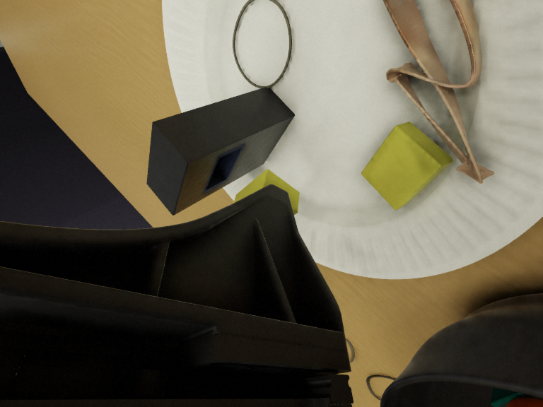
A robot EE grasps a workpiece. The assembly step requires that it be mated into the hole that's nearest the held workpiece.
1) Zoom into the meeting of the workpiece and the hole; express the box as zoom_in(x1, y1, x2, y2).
zoom_in(170, 120, 290, 240)
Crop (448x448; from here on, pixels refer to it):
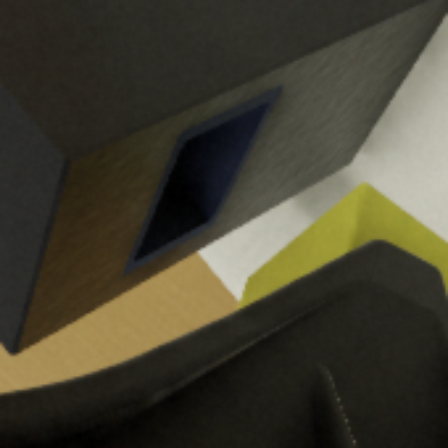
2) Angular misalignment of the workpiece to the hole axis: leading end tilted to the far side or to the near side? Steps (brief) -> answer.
If it were straight, the workpiece would be seen about 78° from end-on
It's seen about 109° from end-on
Its back end leans 109 - 78 = 31° to the far side, so its leading end points to the near side
So: near side
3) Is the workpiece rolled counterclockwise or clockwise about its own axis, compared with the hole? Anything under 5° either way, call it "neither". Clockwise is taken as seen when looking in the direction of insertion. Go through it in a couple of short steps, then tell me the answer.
Across its leading end, its midline runs from (234, 312) to (356, 214)
Matched to the hole, that would run from (239, 299) to (351, 229)
So it's rolled about 10° clockwise
So: clockwise
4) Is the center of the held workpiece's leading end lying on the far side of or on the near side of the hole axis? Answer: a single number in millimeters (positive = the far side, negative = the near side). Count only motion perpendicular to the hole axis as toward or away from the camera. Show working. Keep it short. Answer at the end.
Leading end at (291, 266), hole at (198, 185)
Gap along the axis ≈ 19.4 mm
Pushed straight in, it lands at (208, 172)
Its miss has a component of 3.7 px to the near side
Scale that way ≈ 2.16 px/mm
Offset = 3.7 / 2.16 = 1.7 mm
So: -1.7
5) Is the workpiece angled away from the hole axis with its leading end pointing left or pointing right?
left
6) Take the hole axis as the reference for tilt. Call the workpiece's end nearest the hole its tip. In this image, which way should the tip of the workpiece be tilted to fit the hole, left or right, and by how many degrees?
Right, 14 degrees
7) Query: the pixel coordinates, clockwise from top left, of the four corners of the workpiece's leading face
(246, 276), (364, 177), (346, 254), (222, 350)
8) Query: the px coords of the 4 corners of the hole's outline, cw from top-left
(183, 142), (270, 100), (210, 220), (133, 263)
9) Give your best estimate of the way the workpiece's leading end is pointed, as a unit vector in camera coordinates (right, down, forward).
[-0.76, -0.51, -0.41]
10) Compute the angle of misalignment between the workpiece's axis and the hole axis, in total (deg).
34°
